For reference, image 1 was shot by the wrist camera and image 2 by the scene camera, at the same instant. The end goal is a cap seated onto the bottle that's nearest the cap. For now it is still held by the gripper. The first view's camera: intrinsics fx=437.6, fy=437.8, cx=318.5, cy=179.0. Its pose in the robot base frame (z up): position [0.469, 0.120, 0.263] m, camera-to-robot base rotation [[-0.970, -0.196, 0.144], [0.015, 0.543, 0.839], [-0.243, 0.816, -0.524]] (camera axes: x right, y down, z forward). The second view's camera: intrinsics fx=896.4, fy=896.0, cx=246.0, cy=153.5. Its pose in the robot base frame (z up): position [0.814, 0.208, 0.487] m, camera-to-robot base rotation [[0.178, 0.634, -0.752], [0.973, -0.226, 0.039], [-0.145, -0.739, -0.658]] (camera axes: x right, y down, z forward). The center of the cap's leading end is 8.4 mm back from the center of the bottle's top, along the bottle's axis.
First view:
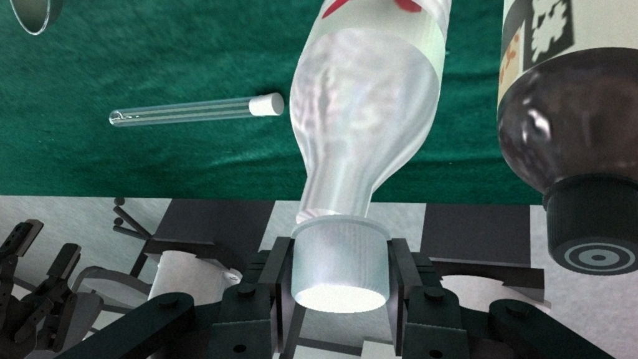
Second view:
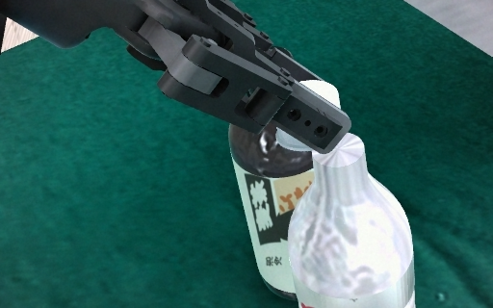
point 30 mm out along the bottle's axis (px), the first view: (308, 303)
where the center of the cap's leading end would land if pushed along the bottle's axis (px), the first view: (346, 216)
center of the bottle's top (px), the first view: (328, 227)

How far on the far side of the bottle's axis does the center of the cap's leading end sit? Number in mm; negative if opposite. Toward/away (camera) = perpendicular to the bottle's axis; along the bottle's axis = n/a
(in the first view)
-12.0

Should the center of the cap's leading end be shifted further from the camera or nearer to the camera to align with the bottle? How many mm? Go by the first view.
12.0 mm further
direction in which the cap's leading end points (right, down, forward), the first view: [0.04, -0.85, 0.53]
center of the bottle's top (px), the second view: (337, 148)
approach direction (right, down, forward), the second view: [0.15, 0.74, 0.66]
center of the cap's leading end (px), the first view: (340, 237)
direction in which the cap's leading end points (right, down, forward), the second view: [0.16, 0.86, 0.49]
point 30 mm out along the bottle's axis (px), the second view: (332, 101)
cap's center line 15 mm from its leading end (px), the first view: (340, 279)
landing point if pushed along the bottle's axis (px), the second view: (312, 146)

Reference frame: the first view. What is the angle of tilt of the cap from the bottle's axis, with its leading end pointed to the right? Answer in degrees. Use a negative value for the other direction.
-11.7
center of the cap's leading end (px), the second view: (310, 133)

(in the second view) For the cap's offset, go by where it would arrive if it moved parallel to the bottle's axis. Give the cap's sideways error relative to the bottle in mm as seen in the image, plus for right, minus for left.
-12.3 mm
